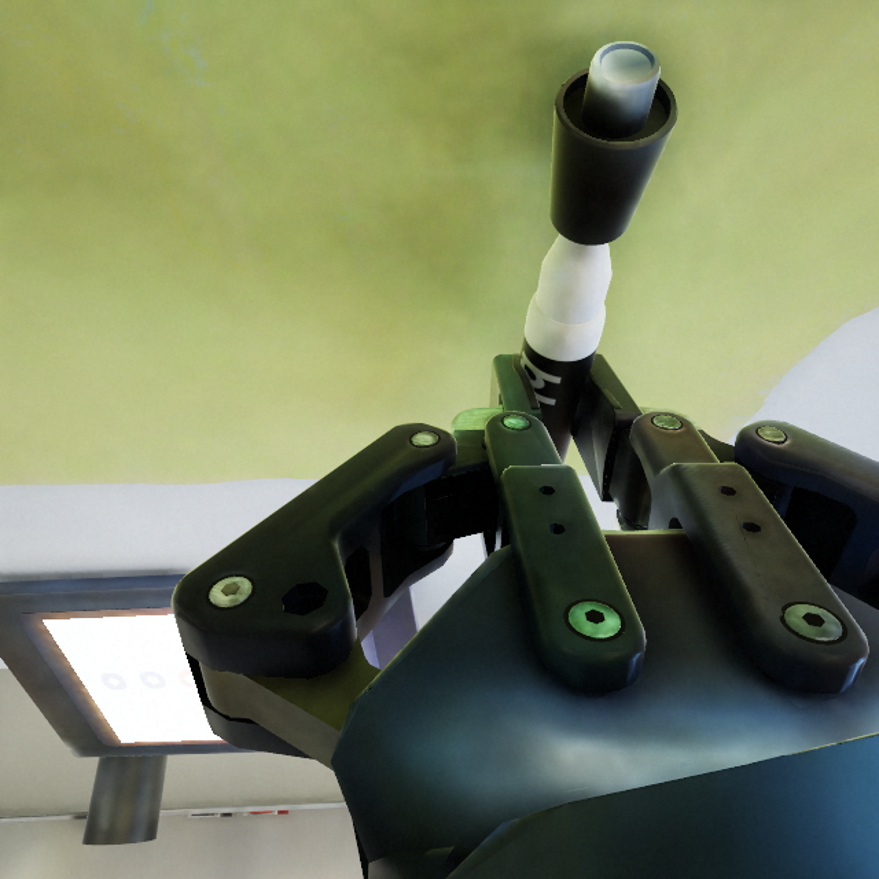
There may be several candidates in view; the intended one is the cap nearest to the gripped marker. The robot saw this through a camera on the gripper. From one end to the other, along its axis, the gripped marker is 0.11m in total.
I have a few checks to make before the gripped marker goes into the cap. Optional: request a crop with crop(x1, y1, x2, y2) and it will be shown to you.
crop(480, 130, 730, 380)
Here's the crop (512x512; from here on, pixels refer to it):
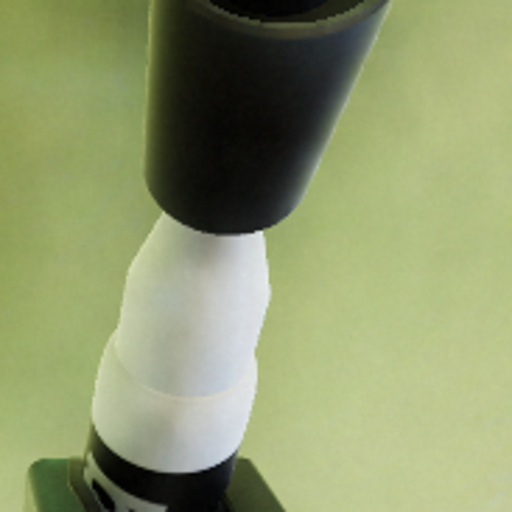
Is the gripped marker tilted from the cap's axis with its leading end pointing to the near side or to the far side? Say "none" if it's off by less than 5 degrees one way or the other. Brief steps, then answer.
Leading end at (217, 201)
30 mm back along its center line: (165, 424)
If it were straight, that would be at (171, 387)
The difference has a component of 40.9 px to the near side
At about 7.29 px/mm, that's 40.9 / 7.29 = 5.6 mm
Its rear end leans asin(5.6 / 30) = 11° that way, so its leading end points to the far side
Answer: far side
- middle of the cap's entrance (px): (225, 171)
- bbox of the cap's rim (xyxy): [145, 112, 305, 233]
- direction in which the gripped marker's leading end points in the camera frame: [0.01, -0.58, -0.82]
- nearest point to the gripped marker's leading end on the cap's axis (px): (217, 199)
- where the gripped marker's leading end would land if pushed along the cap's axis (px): (224, 172)
